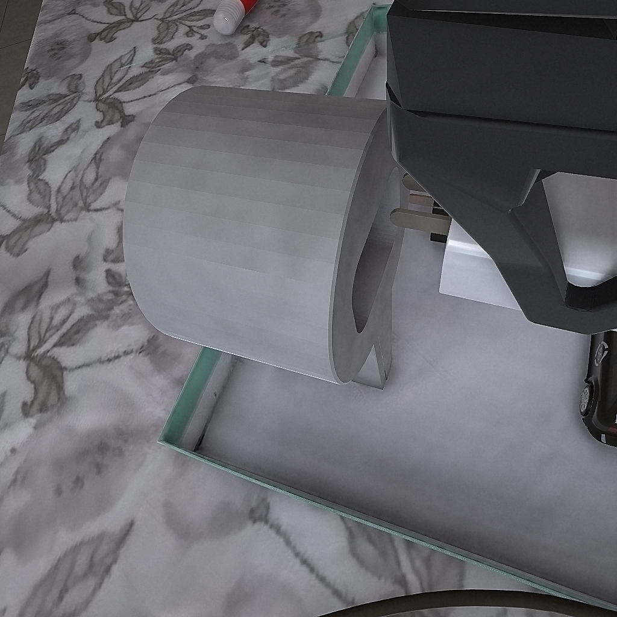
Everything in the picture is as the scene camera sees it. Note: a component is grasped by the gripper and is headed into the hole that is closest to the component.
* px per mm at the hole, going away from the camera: 0.7
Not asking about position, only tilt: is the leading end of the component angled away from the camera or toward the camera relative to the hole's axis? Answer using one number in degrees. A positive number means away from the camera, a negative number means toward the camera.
-1
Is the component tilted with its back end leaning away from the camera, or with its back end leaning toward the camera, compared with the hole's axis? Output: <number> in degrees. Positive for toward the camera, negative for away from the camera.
-1
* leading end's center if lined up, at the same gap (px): [388, 252]
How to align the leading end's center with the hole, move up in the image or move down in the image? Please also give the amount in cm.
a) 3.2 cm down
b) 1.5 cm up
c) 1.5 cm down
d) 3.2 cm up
c
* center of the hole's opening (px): [378, 250]
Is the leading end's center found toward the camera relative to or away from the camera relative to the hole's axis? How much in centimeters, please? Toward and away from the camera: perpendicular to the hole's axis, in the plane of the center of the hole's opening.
0.4 cm toward
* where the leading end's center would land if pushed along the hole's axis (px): [385, 195]
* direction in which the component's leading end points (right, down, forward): [-0.93, -0.23, 0.30]
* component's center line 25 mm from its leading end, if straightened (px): [494, 211]
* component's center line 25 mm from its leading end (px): [493, 212]
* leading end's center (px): [396, 197]
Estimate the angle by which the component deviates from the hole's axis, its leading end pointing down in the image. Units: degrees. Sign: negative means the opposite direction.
-1
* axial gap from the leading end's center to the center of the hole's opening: 0.3 cm
